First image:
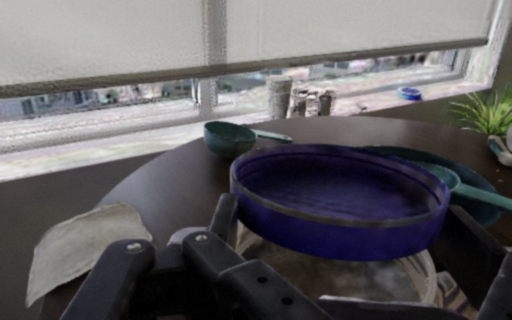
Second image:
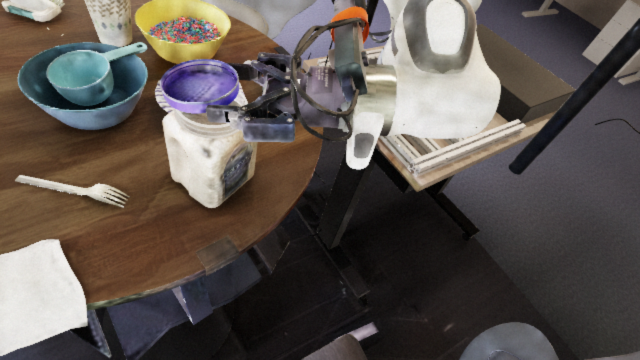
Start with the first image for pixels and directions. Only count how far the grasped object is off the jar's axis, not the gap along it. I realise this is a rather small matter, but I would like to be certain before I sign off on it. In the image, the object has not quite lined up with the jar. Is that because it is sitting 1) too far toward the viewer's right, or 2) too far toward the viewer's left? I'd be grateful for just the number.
2
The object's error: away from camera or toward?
Away from the camera.
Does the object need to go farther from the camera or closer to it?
Closer to the camera, by 11.9 mm.
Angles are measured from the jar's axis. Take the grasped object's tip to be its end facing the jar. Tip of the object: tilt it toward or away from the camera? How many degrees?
Away, 9°
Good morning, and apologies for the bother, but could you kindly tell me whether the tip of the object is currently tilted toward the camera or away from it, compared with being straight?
Toward
